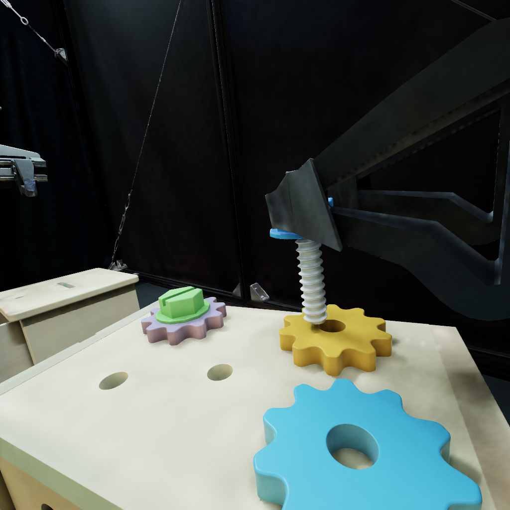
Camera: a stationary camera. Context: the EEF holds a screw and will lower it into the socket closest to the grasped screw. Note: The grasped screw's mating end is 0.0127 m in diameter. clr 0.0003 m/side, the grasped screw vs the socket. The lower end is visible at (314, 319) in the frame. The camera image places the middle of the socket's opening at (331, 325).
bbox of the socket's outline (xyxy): [318, 319, 345, 332]
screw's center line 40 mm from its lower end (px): (306, 243)
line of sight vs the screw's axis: 60°
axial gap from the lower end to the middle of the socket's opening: 3.7 mm
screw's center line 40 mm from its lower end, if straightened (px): (309, 242)
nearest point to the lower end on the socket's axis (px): (331, 318)
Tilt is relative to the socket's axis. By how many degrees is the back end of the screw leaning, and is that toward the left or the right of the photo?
2°, toward the left.
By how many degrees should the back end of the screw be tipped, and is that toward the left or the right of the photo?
2°, toward the right.
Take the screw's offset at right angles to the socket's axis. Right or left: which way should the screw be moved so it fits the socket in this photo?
right
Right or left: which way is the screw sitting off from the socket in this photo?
left
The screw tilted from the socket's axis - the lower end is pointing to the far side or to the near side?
far side
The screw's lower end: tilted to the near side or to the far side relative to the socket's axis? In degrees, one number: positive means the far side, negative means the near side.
3
